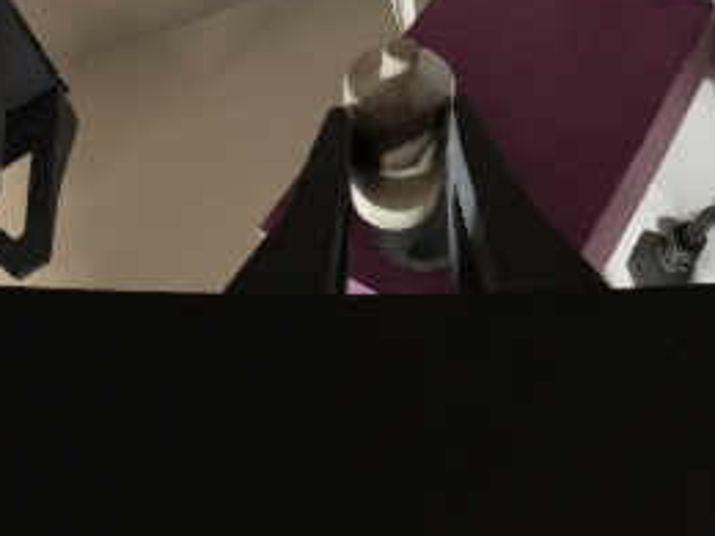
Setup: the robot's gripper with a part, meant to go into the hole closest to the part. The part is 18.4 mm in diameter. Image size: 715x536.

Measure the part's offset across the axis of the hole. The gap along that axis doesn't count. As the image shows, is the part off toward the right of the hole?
No

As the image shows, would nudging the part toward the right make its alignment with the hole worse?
No

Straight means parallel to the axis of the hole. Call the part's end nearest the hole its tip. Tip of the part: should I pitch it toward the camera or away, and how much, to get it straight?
Away, 4°

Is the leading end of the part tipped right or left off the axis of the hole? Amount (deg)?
left, 15°

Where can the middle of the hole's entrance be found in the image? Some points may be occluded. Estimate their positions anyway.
(428, 216)

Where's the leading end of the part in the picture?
(393, 198)

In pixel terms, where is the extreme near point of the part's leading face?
(406, 230)

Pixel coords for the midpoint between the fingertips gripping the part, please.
(398, 122)

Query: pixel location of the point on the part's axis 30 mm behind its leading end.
(399, 87)

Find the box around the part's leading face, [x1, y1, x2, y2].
[352, 167, 435, 232]

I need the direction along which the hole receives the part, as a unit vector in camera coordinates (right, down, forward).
[0.17, 0.58, 0.80]

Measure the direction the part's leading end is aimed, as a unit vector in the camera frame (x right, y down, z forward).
[-0.06, 0.70, 0.71]

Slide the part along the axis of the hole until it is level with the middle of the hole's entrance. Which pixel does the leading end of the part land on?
(402, 220)

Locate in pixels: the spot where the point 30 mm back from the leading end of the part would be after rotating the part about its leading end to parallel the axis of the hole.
(357, 110)
